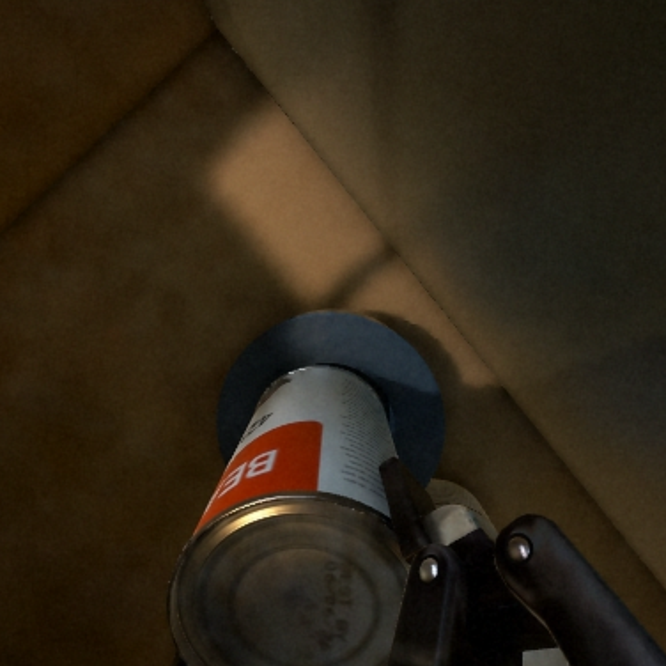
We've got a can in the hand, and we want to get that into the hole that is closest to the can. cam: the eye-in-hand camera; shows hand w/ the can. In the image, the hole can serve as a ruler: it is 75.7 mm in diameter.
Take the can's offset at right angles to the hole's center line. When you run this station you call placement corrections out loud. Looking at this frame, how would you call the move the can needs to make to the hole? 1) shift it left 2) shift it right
2

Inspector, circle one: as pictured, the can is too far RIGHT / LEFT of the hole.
Left

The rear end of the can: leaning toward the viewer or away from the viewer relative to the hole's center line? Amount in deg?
6° away

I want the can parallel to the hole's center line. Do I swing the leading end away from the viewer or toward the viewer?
Away

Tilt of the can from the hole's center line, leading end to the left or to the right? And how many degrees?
3° left
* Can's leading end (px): [320, 429]
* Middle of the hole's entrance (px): [328, 427]
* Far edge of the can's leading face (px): [309, 489]
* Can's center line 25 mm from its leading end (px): [318, 453]
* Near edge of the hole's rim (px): [340, 364]
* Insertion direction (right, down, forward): [0.06, -0.09, 0.99]
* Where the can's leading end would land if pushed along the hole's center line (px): [321, 423]
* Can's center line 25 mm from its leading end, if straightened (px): [316, 447]
